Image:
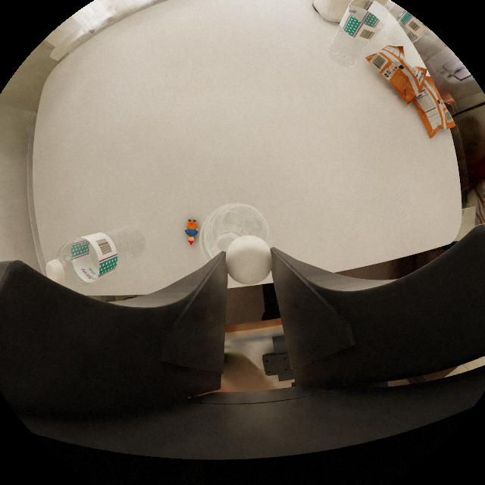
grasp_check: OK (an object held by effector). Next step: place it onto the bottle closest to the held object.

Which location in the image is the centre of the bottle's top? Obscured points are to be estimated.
(228, 251)
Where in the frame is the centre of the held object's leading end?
(248, 256)
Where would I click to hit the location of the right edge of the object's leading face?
(270, 256)
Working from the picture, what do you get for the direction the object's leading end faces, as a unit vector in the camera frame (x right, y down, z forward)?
[-0.01, -0.35, 0.94]
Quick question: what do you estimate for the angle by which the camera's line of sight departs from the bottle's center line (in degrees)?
15
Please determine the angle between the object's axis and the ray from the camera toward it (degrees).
25
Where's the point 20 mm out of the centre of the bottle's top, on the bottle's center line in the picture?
(224, 260)
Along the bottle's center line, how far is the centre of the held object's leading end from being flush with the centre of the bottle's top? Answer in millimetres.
5.2 mm
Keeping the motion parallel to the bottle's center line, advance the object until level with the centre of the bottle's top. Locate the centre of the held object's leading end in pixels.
(248, 254)
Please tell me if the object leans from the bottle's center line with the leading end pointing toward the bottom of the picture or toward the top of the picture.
Up
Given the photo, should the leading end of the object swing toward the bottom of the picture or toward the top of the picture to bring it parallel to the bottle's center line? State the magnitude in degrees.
9 degrees down
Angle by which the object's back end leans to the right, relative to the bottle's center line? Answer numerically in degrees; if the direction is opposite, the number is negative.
+4
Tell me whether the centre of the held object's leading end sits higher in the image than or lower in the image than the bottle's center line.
Lower
